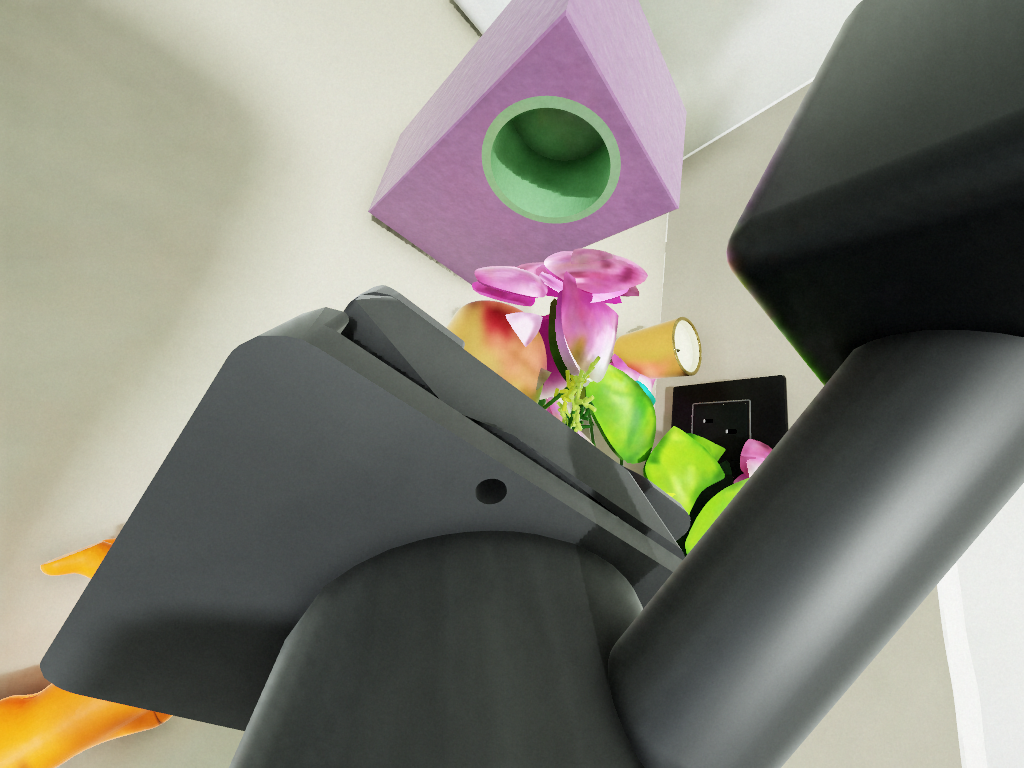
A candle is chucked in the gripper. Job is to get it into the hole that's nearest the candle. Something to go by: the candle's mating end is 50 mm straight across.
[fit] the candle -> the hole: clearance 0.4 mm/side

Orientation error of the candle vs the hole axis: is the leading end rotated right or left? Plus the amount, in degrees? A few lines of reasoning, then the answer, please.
Leading end at (503, 338)
10 mm back along its center line: (495, 354)
If it were straight, that would be at (498, 358)
The difference has a component of 3.7 px left
At about 2.28 px/mm, that's 3.7 / 2.28 = 1.6 mm
Its rear end leans asin(1.6 / 10) = 9° that way, so its leading end points right
Answer: Right, 9 degrees
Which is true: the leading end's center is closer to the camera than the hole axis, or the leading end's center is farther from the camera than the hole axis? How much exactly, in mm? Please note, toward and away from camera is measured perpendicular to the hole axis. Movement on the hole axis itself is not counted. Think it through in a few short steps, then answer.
Leading end at (503, 338), hole at (548, 171)
Gap along the axis ≈ 66.5 mm
Pushed straight in, it lands at (530, 221)
Its miss has a component of 53.0 px farther from the camera
Scale that way ≈ 1.72 px/mm
Offset = 53.0 / 1.72 = 30.8 mm
Answer: Farther, 30.8 mm
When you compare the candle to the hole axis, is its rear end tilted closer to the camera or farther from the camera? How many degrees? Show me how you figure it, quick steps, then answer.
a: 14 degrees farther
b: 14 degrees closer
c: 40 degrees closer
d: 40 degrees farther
If it were straight, the candle would be seen about 66° from end-on
It's seen about 52° from end-on
Its rear end leans 66 - 52 = 14° closer to the camera, so its leading end points farther from the camera
Answer: b
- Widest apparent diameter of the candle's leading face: 104 px
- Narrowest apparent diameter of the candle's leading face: 64 px
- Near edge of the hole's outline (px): (563, 110)
